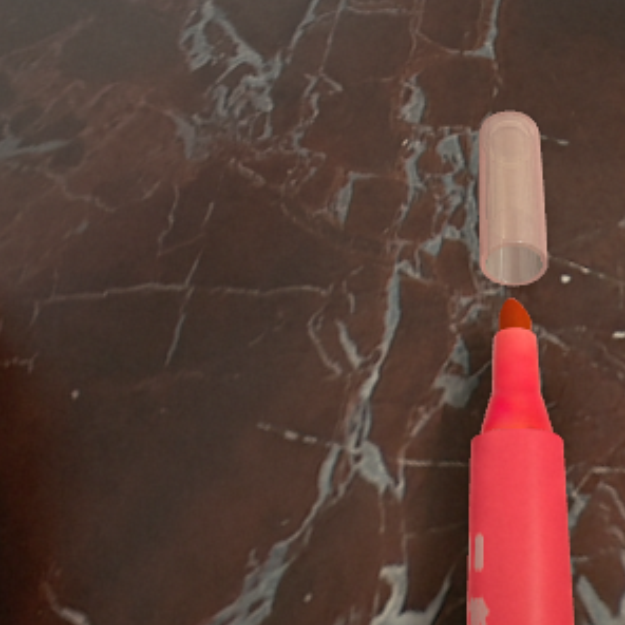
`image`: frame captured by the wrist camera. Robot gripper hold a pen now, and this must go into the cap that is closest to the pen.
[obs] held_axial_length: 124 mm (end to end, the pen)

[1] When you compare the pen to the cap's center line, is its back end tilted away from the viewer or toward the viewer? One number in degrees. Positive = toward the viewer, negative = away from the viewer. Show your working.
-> If it were straight, the pen would be seen about 57° from end-on
It's seen about 54° from end-on
Its back end leans 57 - 54 = 3° toward the viewer, so its leading end points away from the viewer
=> 3
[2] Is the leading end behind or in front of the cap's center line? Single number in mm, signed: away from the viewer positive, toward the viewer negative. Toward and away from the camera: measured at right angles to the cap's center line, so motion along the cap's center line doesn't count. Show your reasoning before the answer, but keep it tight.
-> Leading end at [514, 305], cap at [514, 265]
Gap along the axis ≈ 15.0 mm
Pushed straight in, it lands at [512, 238]
Its miss has a component of 27.5 px toward the viewer
Scale that way ≈ 3.39 px/mm
Offset = 27.5 / 3.39 = 8.1 mm
=> -8.1
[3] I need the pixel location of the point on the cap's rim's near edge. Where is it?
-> [513, 246]
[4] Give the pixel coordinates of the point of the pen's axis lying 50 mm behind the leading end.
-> [520, 603]
